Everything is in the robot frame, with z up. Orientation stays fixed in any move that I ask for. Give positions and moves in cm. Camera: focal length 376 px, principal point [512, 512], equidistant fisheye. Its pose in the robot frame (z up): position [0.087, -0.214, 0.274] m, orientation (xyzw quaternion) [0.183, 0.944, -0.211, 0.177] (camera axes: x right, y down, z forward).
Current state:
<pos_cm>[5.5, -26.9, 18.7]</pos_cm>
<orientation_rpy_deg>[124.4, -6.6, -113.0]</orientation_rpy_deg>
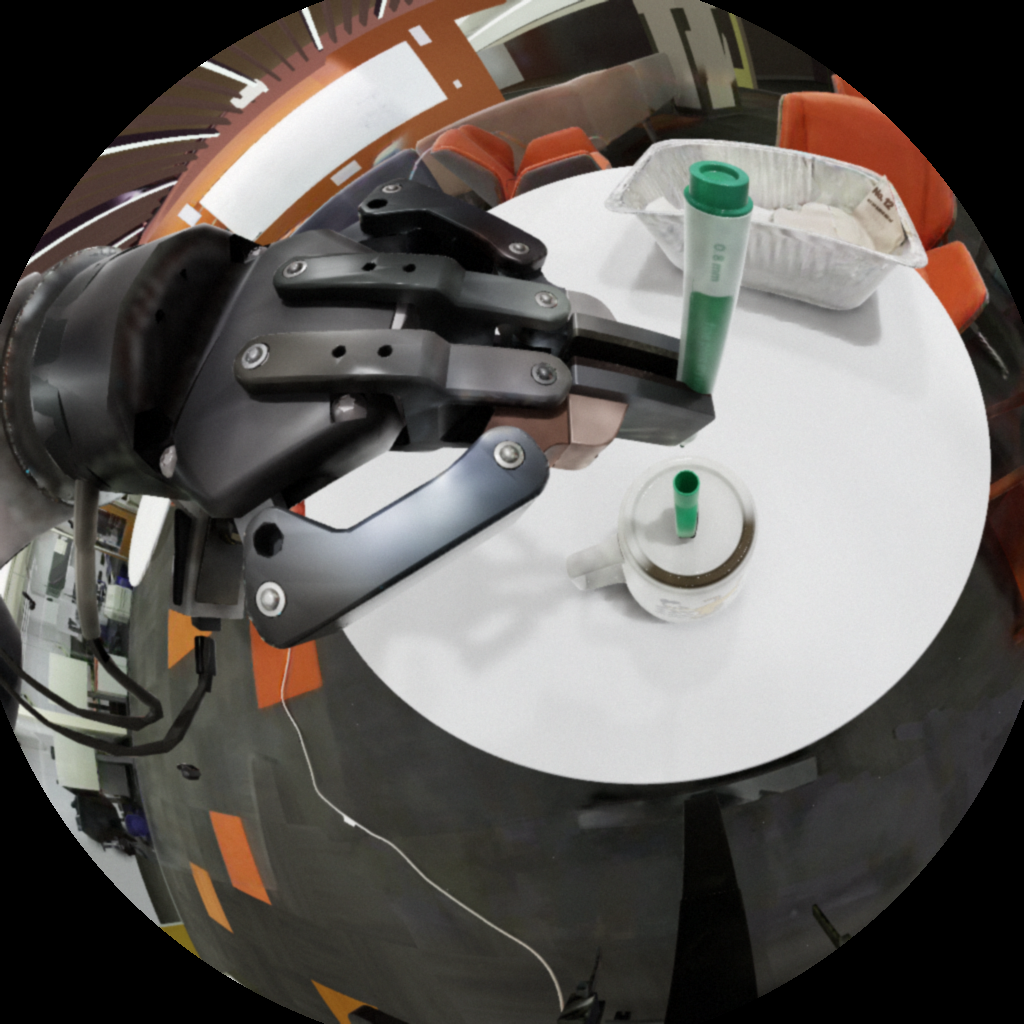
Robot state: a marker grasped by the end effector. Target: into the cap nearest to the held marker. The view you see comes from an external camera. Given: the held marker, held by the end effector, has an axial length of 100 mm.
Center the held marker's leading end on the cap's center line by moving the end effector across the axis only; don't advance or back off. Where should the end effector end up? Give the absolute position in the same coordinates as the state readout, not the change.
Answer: [5.7, -26.2, 18.7]

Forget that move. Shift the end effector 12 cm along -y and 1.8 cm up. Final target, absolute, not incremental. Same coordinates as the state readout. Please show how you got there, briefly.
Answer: Now at [5.5, -26.9, 18.7]
Move by [0.0, -12.0, 1.8]
x: 5.5 + 0.0 = 5.5
y: -26.9 - 12.0 = -38.9
z: 18.7 + 1.8 = 20.5
=> [5.5, -38.9, 20.5]
